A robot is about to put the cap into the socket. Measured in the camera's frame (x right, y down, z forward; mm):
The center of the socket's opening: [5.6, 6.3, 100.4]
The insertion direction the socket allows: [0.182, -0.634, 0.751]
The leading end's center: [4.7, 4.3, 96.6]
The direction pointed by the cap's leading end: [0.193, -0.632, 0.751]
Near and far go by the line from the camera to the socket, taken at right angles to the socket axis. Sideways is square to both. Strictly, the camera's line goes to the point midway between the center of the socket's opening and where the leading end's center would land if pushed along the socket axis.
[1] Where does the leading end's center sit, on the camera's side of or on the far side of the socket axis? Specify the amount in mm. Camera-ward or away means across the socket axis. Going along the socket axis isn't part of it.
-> 3.8 mm to the camera's side

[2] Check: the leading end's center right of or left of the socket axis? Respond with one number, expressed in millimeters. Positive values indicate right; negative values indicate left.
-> -1.1

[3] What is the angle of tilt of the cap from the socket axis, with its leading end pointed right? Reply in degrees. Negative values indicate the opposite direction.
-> 1
